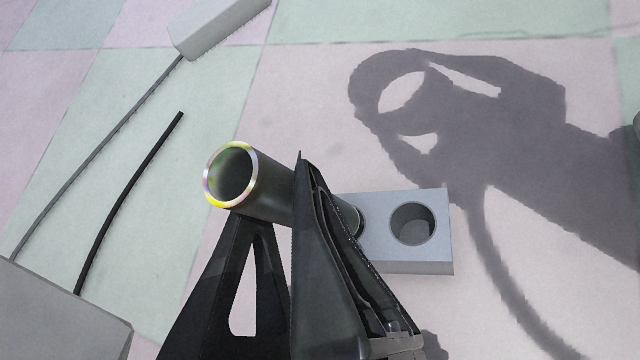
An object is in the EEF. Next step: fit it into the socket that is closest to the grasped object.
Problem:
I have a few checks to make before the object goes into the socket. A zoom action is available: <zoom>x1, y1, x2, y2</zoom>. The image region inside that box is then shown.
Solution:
<zoom>260, 130, 400, 270</zoom>
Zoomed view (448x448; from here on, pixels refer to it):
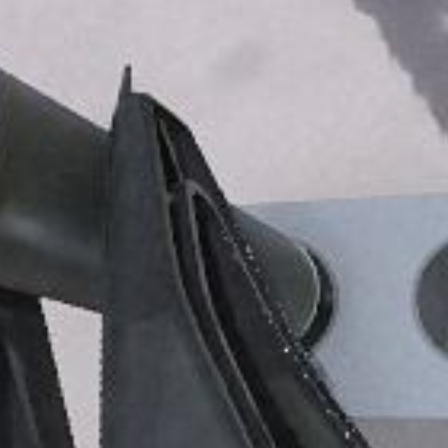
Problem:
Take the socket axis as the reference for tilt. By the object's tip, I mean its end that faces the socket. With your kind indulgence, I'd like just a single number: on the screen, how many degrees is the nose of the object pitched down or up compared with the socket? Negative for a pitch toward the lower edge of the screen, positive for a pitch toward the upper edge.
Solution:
+7°
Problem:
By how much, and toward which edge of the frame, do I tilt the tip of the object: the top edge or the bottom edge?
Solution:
7° toward the bottom edge
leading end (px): [259, 293]
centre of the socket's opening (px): [270, 302]
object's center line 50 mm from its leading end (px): [128, 237]
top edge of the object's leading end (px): [254, 232]
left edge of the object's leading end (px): [201, 300]
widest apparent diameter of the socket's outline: 130 px
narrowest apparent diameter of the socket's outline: 119 px
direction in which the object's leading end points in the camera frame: [0.42, 0.26, 0.87]
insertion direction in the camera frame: [0.36, 0.39, 0.85]
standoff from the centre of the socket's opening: 6.5 mm
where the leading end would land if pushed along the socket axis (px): [269, 303]
